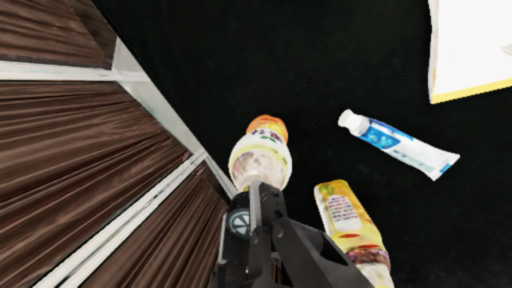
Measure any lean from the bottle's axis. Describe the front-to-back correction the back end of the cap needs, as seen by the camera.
Leaning toward the camera
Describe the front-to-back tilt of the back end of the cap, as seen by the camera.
Leaning away from the camera
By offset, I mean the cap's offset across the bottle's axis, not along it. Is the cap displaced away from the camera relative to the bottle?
Yes
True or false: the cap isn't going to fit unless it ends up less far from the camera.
True
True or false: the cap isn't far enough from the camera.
False
